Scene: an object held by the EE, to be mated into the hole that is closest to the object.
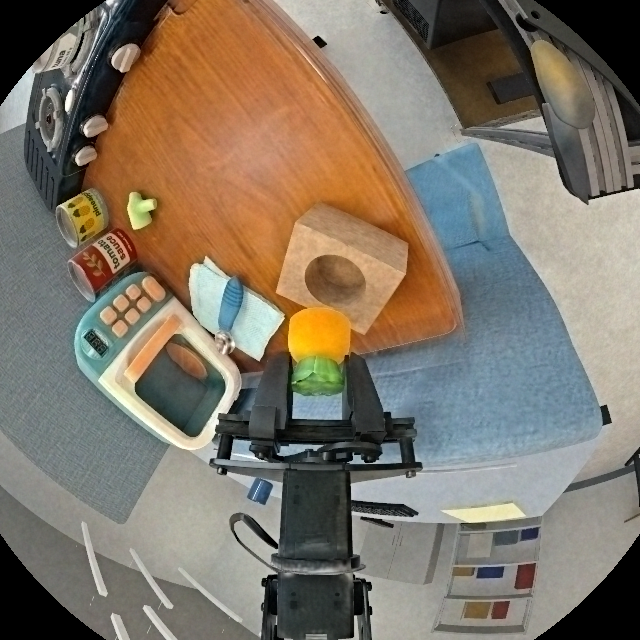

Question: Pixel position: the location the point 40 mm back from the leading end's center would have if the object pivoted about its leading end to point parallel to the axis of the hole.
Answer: [296, 373]
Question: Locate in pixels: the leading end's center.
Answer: [320, 322]
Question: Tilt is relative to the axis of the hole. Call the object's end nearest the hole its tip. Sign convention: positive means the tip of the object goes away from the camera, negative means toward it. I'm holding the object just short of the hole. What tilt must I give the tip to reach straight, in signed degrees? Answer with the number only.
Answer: 13
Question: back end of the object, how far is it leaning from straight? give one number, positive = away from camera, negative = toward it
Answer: +13°
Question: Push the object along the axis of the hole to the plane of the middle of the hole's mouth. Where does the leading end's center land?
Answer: [331, 298]
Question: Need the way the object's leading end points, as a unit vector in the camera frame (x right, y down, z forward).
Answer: [0.05, -0.87, 0.50]
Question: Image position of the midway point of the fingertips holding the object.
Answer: [318, 362]
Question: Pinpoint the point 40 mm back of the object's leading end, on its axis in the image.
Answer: [316, 386]
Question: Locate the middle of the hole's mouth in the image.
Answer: [334, 283]
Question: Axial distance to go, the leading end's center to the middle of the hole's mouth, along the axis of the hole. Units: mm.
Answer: 25.8 mm
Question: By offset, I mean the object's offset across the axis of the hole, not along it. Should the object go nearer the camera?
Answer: Yes
